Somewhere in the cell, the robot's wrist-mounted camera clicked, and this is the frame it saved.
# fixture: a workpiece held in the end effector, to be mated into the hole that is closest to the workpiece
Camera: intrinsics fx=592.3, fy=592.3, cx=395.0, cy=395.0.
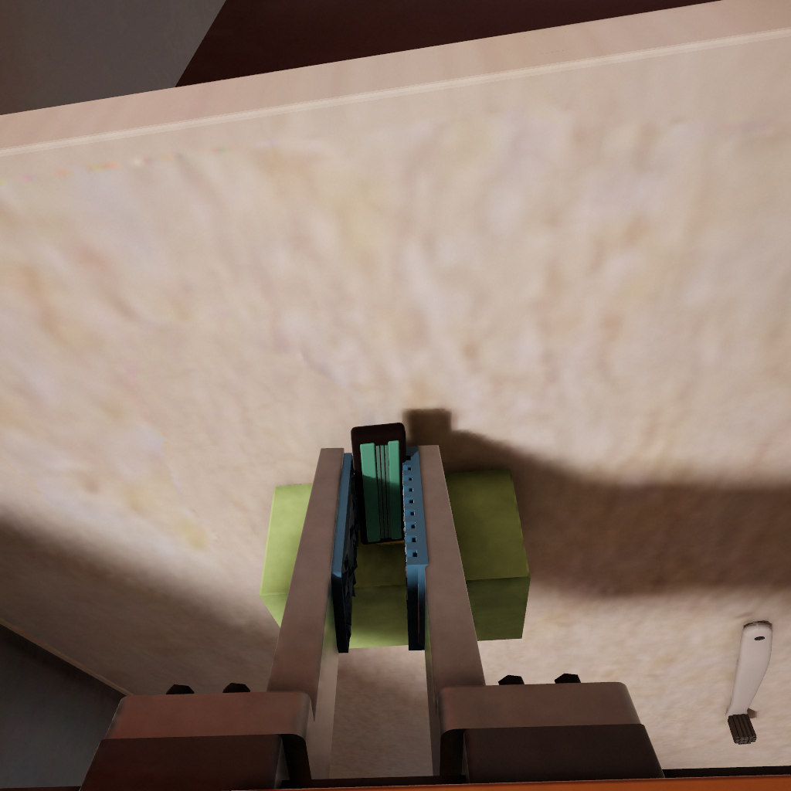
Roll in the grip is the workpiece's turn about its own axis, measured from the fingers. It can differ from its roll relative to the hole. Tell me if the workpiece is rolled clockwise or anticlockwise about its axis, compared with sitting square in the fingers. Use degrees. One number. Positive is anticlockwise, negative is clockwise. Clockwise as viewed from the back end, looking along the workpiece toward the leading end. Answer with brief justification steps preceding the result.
Across its leading end, its midline runs from (360, 540) to (406, 534)
Square in the fingers, that would run from (360, 538) to (406, 536)
So it's rolled about 6° anticlockwise
=> 6
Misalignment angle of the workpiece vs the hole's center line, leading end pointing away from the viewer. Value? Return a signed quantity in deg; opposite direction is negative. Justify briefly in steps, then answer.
If it were straight, the workpiece would be seen about 29° from end-on
It's seen about 37° from end-on
Its back end leans 37 - 29 = 8° away from the viewer, so its leading end points toward the viewer
=> -8
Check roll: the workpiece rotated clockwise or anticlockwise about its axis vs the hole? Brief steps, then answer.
Across its leading end, its midline runs from (360, 540) to (406, 534)
Matched to the hole, that would run from (360, 537) to (406, 536)
So it's rolled about 7° anticlockwise
=> anticlockwise
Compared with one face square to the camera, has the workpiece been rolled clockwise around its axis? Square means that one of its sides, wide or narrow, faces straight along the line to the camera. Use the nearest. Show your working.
Across its leading end, its midline runs from (360, 540) to (406, 534)
Square to the camera, that would run from (360, 538) to (406, 536)
So it's rolled about 4° anticlockwise
=> no
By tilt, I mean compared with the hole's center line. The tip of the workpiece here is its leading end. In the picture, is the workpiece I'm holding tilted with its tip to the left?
Yes
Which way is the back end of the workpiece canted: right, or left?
It's canted right.
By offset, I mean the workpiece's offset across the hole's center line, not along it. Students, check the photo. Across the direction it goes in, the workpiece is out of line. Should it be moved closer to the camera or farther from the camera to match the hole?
Farther
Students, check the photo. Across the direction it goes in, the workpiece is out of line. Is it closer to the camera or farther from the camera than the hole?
Closer
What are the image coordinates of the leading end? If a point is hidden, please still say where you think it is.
(383, 537)
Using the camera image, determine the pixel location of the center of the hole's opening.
(398, 533)
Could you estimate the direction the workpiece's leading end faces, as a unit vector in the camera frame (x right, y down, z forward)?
[0.02, 0.77, 0.64]
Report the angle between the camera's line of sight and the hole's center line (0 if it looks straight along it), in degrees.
29
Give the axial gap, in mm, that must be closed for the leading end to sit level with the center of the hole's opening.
3.4 mm
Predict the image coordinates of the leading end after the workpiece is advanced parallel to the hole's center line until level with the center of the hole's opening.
(385, 543)
